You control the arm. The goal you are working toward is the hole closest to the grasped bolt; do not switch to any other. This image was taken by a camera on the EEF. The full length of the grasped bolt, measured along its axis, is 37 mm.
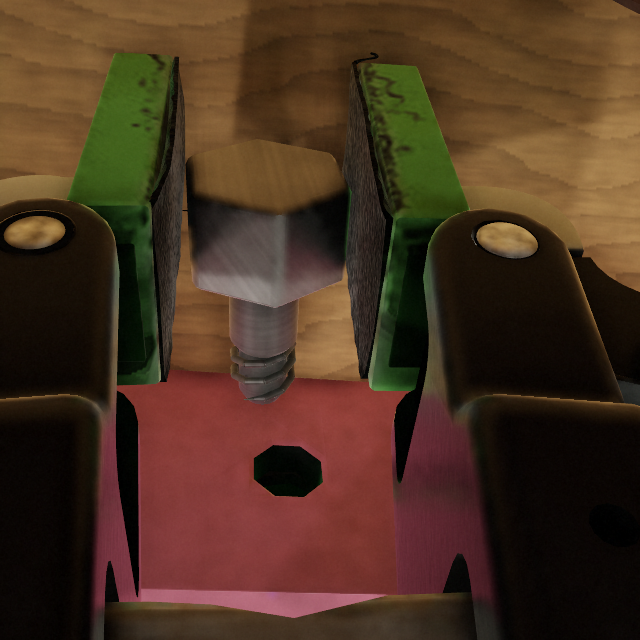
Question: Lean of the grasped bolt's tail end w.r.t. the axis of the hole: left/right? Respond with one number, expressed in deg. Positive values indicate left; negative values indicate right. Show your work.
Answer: Leading end at (262, 394)
30 mm back along its center line: (266, 219)
If it were straight, that would be at (285, 221)
The difference has a component of 19.1 px left
At about 7.63 px/mm, that's 19.1 / 7.63 = 2.5 mm
Its tail end leans asin(2.5 / 30) = 5° that way, so its leading end points right
Answer: 5

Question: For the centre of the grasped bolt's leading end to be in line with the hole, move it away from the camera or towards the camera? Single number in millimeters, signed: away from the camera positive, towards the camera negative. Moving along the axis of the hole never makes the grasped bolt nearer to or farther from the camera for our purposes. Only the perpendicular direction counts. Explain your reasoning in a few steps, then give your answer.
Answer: Leading end at (262, 394), hole at (288, 466)
Gap along the axis ≈ 15.1 mm
Pushed straight in, it lands at (253, 463)
Its miss has a component of 1.6 px towards the camera
Scale that way ≈ 4.41 px/mm
Offset = 1.6 / 4.41 = 0.4 mm
Answer: 0.4

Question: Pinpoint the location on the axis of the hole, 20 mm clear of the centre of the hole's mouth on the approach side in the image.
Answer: (304, 373)

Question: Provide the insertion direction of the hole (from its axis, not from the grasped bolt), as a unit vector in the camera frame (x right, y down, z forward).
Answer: [-0.14, 0.81, 0.57]

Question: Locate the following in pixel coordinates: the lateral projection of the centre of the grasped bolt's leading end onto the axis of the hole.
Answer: (300, 398)
